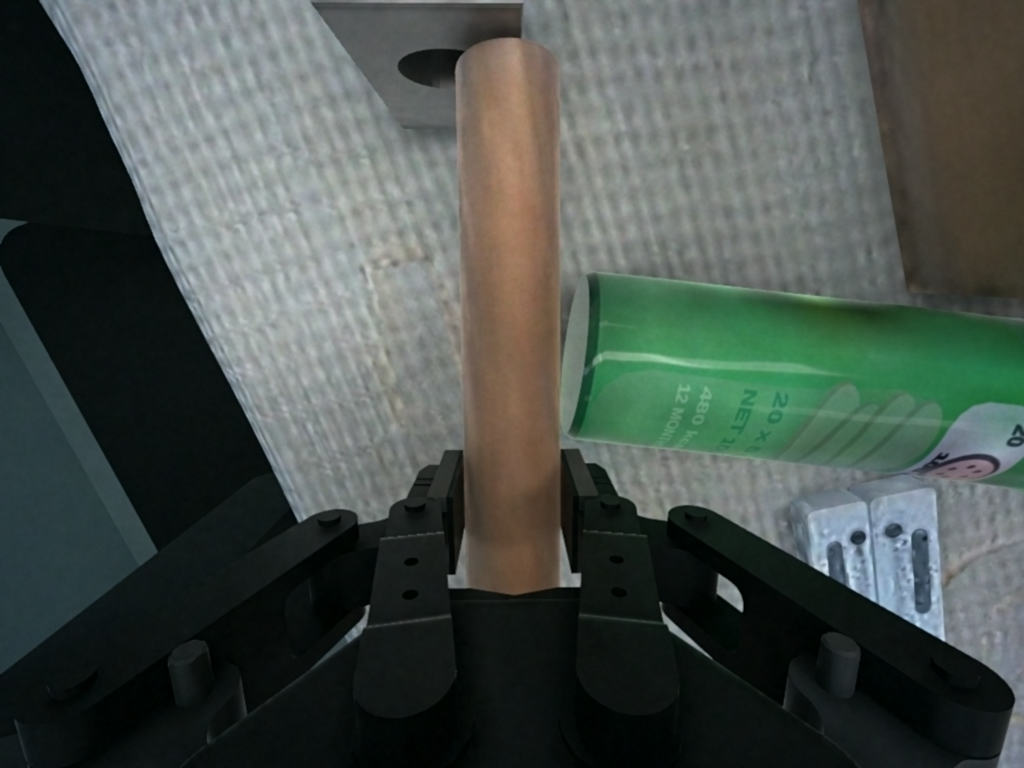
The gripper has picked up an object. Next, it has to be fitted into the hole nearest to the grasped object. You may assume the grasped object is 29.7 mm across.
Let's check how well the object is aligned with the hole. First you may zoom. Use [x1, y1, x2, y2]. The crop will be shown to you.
[240, 0, 780, 540]
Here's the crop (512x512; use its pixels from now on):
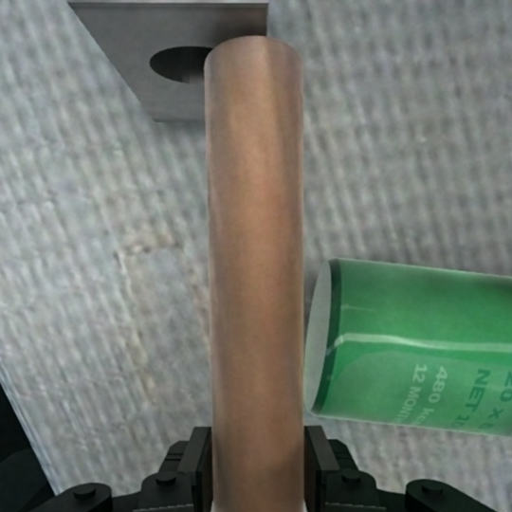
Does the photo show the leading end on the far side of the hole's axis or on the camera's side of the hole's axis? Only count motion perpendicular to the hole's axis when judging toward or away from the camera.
camera's side
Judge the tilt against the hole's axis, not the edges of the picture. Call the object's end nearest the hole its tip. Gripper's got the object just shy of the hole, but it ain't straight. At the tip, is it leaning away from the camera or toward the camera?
Away
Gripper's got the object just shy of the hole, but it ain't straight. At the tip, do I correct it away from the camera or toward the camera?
Toward
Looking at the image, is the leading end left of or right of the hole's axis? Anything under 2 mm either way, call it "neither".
right
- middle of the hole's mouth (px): x=197, y=67
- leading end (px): x=253, y=62
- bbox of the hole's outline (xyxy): [149, 46, 244, 84]
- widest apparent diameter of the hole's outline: 95 px
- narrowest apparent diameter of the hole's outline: 38 px
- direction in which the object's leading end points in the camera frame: [-0.01, -1.00, -0.10]
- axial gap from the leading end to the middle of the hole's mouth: 3.1 mm
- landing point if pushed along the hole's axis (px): x=253, y=50
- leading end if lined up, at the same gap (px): x=197, y=77
